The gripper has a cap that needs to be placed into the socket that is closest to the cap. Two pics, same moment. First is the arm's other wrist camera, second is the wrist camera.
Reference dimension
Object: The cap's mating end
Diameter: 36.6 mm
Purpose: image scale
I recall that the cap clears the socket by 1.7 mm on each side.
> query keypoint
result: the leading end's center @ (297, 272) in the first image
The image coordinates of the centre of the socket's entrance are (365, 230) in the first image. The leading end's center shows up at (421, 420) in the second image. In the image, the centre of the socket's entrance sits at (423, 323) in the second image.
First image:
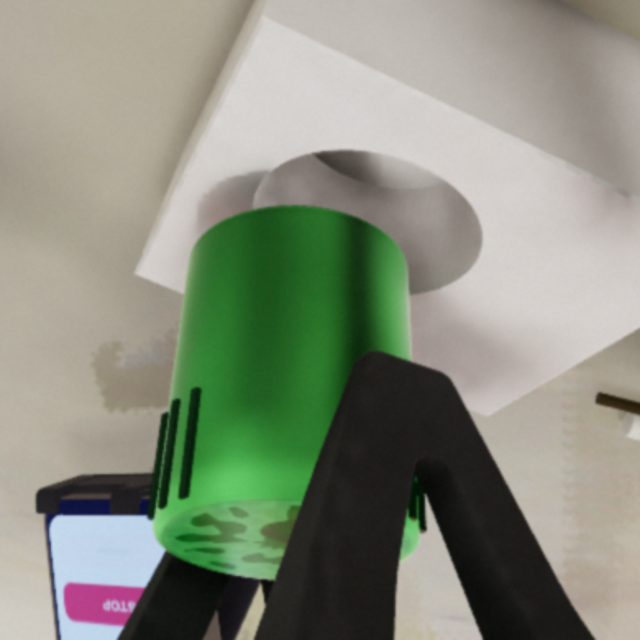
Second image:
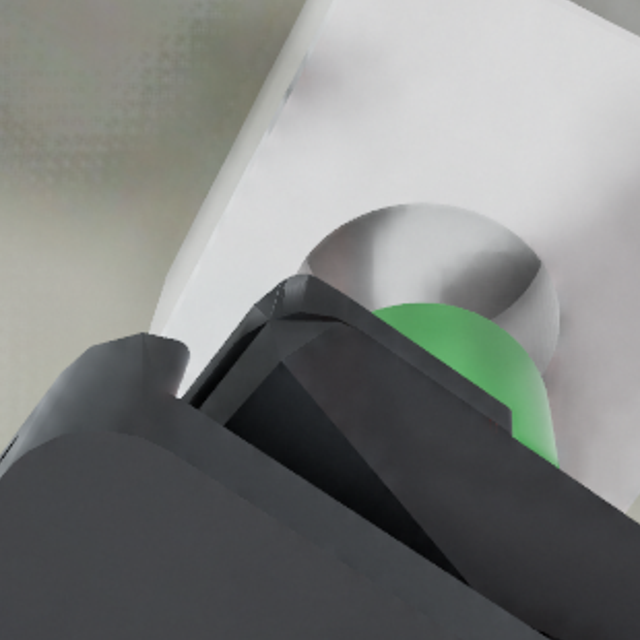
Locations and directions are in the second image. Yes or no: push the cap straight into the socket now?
No. Tilt the cap's rear end 10 degrees further from the camera, pivoting on its leading end. Move the cap 9.6 mm nearer to the camera. Then push it straight in.
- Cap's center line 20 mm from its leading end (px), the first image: (293, 379)
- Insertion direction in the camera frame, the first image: [0.21, -0.79, 0.58]
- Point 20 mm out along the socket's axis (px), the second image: (421, 404)
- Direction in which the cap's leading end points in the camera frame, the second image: [-0.04, -0.31, 0.95]
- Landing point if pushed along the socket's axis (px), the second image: (422, 377)
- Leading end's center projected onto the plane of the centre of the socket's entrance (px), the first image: (311, 223)
